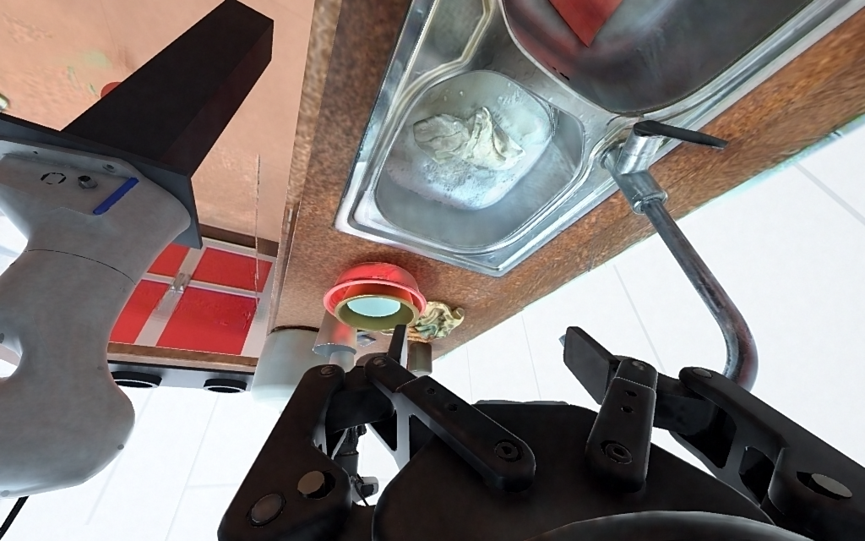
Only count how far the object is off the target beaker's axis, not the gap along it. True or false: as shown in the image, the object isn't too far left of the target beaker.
True
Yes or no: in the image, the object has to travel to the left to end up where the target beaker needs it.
Yes
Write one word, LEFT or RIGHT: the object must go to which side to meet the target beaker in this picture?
LEFT
